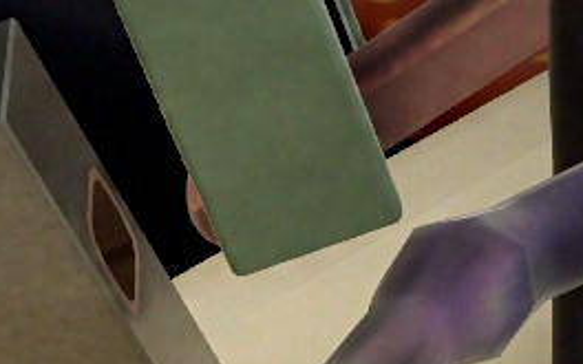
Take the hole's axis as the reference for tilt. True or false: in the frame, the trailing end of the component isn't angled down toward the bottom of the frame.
True
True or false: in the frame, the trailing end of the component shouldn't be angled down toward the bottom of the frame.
False
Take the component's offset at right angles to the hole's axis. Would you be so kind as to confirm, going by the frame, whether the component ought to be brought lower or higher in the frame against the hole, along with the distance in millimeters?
Higher, 1.9 mm
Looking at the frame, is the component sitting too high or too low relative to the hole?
Too low
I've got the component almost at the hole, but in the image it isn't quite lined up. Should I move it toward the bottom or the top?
top
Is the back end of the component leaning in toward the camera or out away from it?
toward
